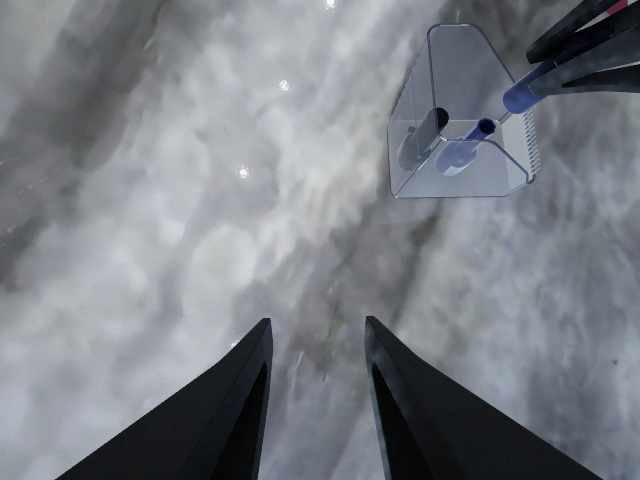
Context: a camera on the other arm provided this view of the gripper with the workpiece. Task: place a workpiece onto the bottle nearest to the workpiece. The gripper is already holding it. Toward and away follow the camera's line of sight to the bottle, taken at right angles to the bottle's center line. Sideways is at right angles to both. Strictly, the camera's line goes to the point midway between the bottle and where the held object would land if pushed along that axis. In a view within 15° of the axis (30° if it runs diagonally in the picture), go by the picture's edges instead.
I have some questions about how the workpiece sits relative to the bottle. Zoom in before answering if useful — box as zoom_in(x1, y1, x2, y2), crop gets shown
zoom_in(450, 80, 550, 180)
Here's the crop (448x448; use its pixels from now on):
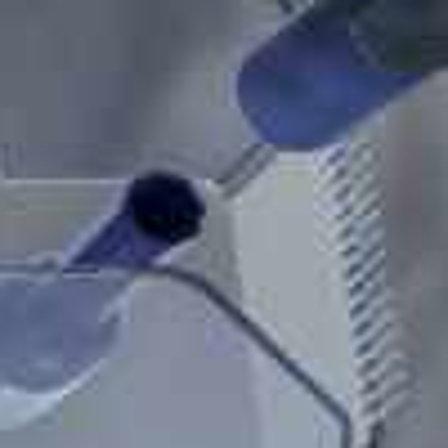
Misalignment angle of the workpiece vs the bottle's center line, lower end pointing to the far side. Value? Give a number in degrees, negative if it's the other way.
-1
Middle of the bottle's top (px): x=164, y=208
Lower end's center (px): x=295, y=93
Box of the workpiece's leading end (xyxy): [236, 33, 353, 153]
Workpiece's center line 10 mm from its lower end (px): x=343, y=57
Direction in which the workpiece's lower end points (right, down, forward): [-0.11, 0.10, 0.99]
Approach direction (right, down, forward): [-0.02, 0.17, 0.99]
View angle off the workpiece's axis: 47°
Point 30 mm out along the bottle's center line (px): x=264, y=111
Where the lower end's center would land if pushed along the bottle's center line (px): x=173, y=208
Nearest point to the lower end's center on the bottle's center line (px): x=284, y=93
